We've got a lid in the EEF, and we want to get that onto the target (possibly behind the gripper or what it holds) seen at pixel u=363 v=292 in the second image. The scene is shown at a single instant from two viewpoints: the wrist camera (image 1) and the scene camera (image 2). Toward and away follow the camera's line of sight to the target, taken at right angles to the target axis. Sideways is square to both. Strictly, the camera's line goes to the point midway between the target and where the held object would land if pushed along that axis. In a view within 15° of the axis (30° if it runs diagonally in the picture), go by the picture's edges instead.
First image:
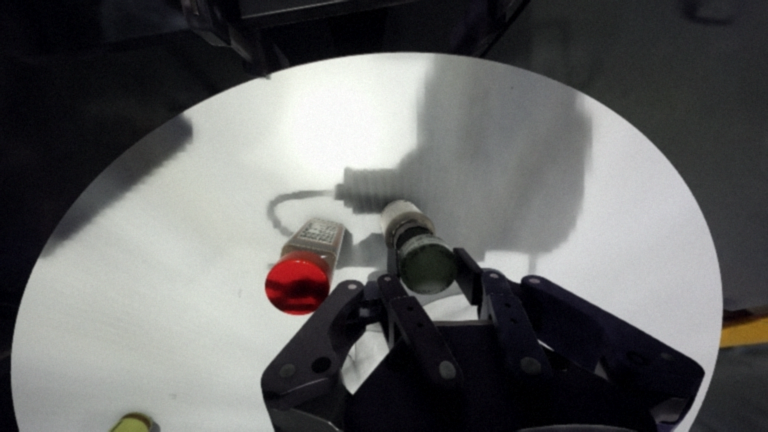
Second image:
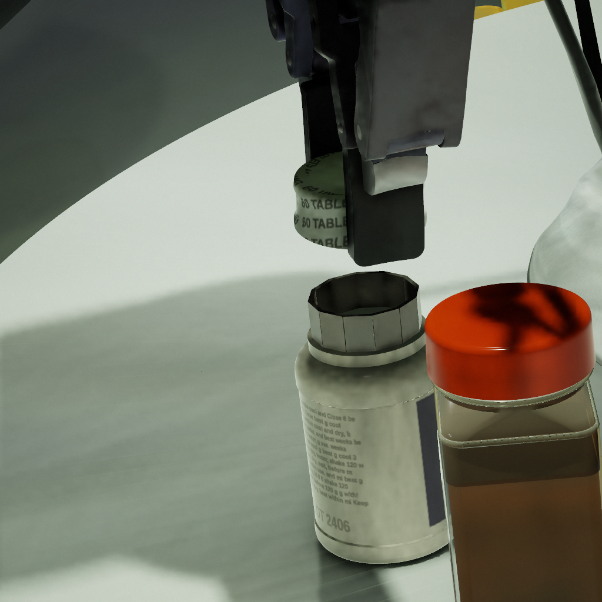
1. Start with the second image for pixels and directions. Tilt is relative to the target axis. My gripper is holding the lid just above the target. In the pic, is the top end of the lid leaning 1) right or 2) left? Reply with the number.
1

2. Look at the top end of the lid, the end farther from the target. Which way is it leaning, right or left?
Right

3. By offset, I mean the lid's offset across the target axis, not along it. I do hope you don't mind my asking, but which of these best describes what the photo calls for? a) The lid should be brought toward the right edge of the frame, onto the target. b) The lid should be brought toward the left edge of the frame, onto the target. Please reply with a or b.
b

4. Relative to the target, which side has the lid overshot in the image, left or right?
Right

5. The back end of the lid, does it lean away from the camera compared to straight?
No

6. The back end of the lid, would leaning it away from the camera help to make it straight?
Yes

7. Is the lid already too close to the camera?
No

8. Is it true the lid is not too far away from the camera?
No
